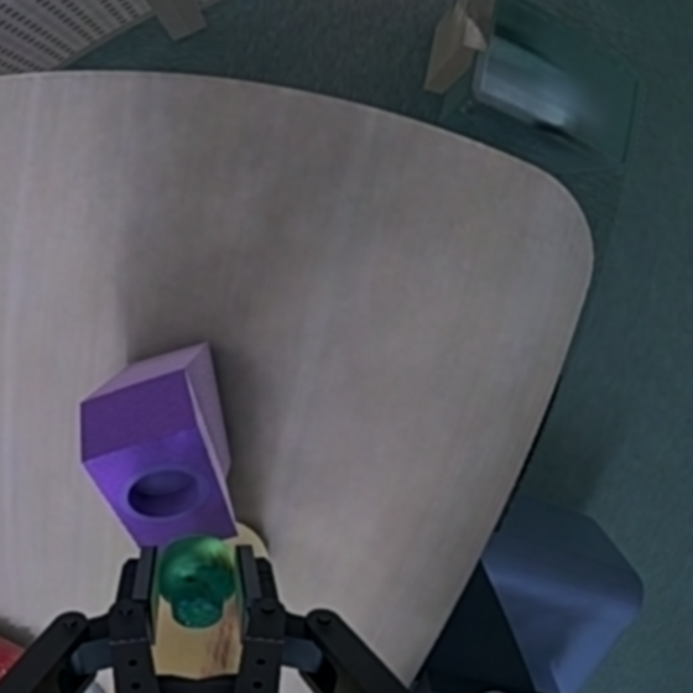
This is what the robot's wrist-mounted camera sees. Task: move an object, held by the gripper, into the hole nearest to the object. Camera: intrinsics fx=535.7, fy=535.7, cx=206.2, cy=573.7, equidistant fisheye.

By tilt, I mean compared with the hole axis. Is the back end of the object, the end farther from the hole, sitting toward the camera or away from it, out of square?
Toward the camera
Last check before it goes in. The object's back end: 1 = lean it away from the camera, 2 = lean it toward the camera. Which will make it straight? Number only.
1
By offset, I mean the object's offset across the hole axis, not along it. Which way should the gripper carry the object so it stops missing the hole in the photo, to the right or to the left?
It should carry it to the left.
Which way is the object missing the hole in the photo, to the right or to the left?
It's missing it to the right.
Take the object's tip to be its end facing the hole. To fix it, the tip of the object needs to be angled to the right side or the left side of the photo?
It needs to be angled to the left side.
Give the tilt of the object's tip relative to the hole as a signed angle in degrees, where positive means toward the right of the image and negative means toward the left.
+7°
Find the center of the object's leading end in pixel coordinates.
(196, 560)
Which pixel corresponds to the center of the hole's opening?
(164, 495)
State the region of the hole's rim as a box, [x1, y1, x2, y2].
[127, 469, 201, 517]
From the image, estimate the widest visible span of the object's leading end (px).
75
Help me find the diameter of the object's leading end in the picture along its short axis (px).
50
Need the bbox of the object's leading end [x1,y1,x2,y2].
[159, 533, 234, 583]
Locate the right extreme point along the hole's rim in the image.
(201, 488)
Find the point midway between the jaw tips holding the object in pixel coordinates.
(196, 572)
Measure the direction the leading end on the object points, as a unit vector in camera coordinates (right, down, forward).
[-0.03, -0.76, 0.65]
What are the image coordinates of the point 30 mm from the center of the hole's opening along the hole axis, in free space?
(173, 549)
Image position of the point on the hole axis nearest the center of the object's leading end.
(175, 562)
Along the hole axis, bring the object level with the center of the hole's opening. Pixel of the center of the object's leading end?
(184, 492)
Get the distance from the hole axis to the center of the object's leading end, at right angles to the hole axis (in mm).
9.1
